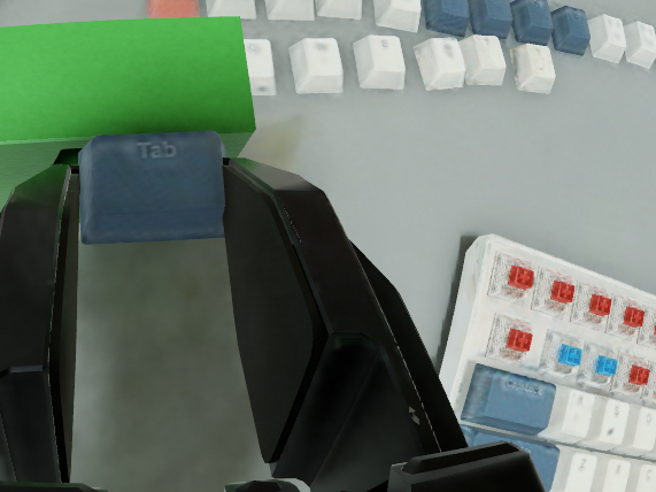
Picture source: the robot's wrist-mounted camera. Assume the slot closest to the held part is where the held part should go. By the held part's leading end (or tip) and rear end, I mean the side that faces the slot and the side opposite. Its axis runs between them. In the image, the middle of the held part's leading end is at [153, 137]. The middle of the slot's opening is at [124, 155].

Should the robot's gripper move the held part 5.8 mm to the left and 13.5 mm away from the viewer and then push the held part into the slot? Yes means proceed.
No. Tilt the held part's rear end 4 degrees away from the viewer, pivoting on its leading end. Then make that move, and slide it straight in.
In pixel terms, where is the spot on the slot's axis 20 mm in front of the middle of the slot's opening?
[129, 253]
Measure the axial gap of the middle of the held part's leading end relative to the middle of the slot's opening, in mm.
1.1 mm
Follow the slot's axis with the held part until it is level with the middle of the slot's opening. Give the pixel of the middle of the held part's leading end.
[153, 131]
